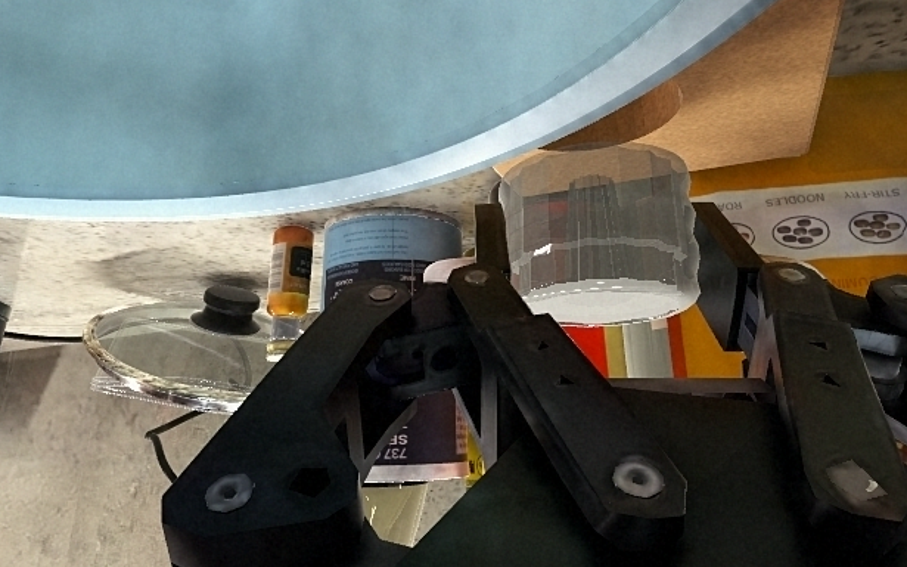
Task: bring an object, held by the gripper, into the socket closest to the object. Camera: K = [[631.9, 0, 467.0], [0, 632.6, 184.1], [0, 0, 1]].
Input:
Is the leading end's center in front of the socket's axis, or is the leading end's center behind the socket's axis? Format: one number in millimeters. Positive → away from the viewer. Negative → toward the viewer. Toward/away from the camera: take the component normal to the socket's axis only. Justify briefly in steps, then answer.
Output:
Leading end at (591, 182), socket at (584, 113)
Gap along the axis ≈ 19.5 mm
Pushed straight in, it lands at (585, 117)
Its miss has a component of 4.4 px away from the viewer
Scale that way ≈ 1.63 px/mm
Offset = 4.4 / 1.63 = 2.7 mm
Final answer: 2.7
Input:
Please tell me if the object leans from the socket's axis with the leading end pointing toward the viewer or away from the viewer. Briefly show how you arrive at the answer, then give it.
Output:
If it were straight, the object would be seen about 69° from end-on
It's seen about 67° from end-on
Its back end leans 69 - 67 = 2° toward the viewer, so its leading end points away from the viewer
Final answer: Away
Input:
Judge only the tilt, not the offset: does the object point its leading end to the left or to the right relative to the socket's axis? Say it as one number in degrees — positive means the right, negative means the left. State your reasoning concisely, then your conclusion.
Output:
Leading end at (591, 182)
30 mm back along its center line: (600, 291)
If it were straight, that would be at (602, 292)
The difference has a component of 1.6 px to the left
At about 4.03 px/mm, that's 1.6 / 4.03 = 0.4 mm
Its back end leans asin(0.4 / 30) = 1° that way, so its leading end points to the right
Final answer: 1
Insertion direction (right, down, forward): [-0.02, -0.93, 0.37]
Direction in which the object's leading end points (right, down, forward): [0.00, -0.92, 0.40]
